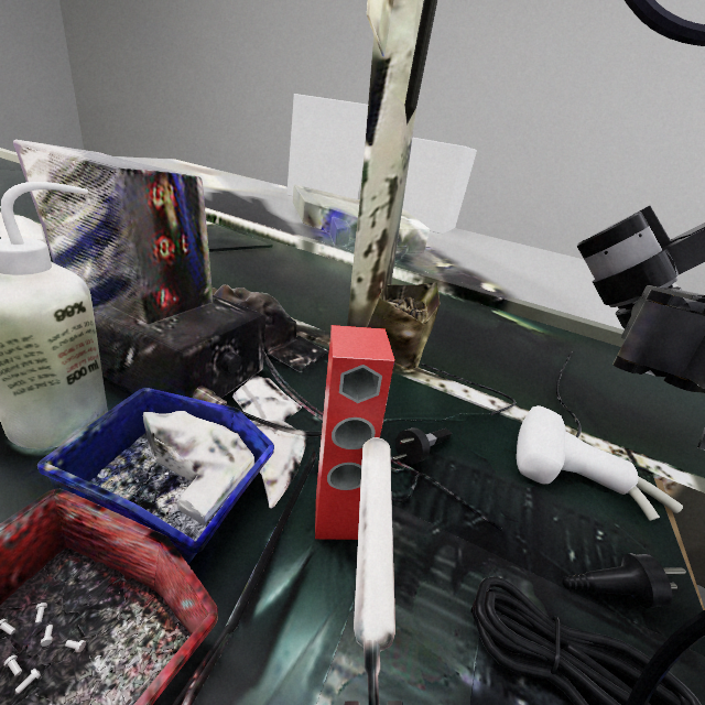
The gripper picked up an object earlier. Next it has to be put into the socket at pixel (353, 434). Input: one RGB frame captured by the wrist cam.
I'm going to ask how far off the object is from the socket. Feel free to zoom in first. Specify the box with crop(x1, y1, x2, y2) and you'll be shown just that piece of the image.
crop(300, 390, 450, 540)
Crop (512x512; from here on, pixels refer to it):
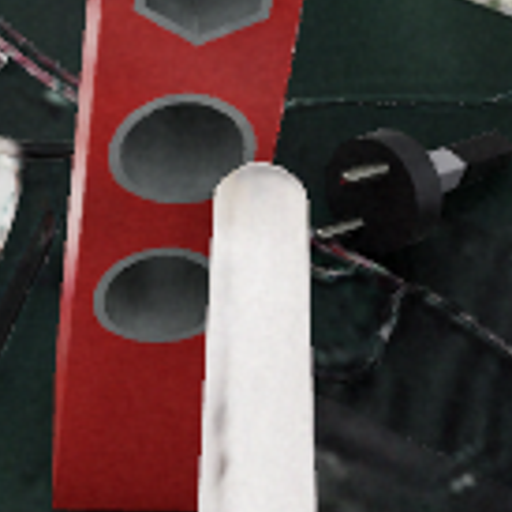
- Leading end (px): [260, 188]
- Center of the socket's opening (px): [181, 151]
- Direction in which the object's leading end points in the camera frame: [0.05, -0.52, 0.85]
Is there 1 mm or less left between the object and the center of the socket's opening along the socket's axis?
Yes
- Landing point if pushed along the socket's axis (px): [259, 186]
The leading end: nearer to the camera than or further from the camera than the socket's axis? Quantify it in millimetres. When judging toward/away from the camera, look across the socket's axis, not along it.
Further, 11 mm
